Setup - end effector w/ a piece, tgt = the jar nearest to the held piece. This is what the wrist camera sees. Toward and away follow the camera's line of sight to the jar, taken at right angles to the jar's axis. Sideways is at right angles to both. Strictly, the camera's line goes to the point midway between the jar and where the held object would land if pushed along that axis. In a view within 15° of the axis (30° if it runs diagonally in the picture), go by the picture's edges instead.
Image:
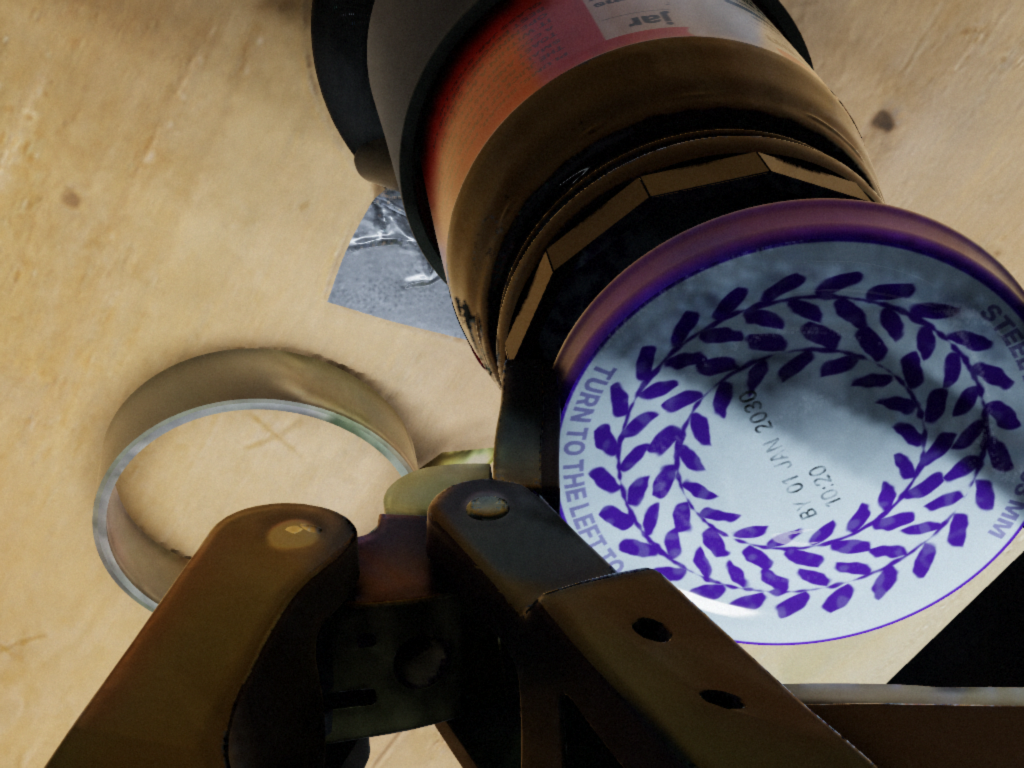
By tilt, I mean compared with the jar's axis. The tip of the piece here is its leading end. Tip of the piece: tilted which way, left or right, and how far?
7° to the right
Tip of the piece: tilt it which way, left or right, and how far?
7° to the left
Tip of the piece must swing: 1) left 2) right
1
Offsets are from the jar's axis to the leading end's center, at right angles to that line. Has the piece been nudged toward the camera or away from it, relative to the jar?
Away from it
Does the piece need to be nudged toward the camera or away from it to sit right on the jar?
Toward it
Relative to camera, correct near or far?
Near
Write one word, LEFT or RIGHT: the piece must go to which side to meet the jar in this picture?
LEFT
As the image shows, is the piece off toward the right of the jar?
Yes
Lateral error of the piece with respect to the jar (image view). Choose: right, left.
Right
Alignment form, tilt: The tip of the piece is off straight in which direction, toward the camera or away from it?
The tip is off straight by 7° away from the camera.
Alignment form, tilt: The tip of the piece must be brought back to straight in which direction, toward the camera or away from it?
The tip must be brought back 7° toward the camera.
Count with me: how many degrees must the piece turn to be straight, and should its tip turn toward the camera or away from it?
7 degrees, toward the camera.
